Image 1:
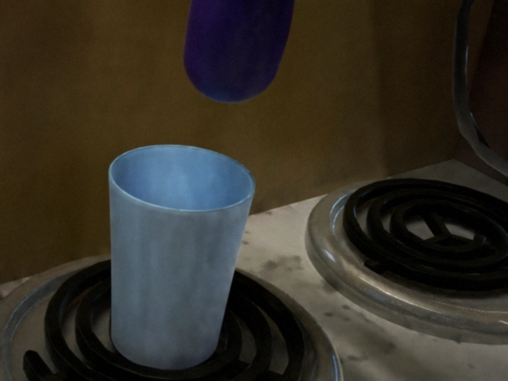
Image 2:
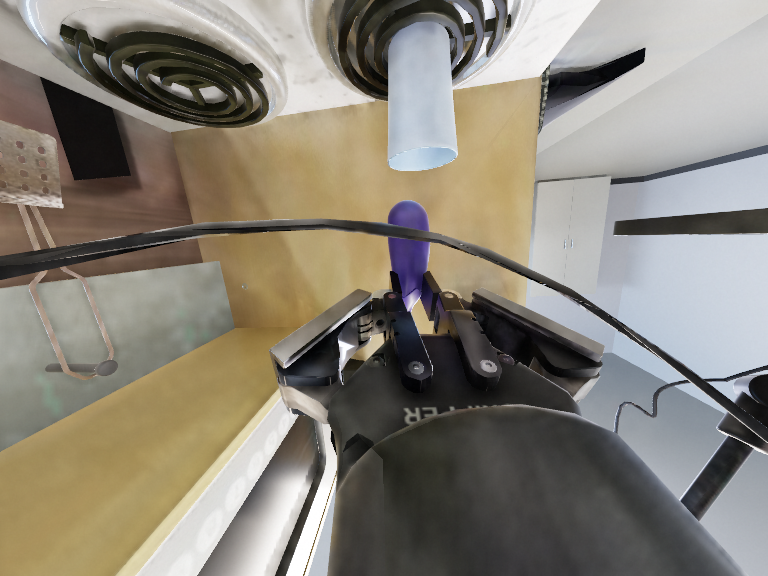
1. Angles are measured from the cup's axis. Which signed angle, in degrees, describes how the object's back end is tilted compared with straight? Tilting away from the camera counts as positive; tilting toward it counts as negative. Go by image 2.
-5°

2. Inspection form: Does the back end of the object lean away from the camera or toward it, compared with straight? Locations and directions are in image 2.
The back end leans 5° toward the camera.

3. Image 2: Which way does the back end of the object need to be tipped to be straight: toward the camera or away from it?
The back end needs to be tipped away from the camera.

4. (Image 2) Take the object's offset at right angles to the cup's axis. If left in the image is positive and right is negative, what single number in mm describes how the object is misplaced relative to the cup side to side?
+12.0 mm

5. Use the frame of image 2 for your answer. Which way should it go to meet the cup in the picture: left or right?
Right

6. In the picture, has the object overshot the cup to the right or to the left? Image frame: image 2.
It has overshot to the left.
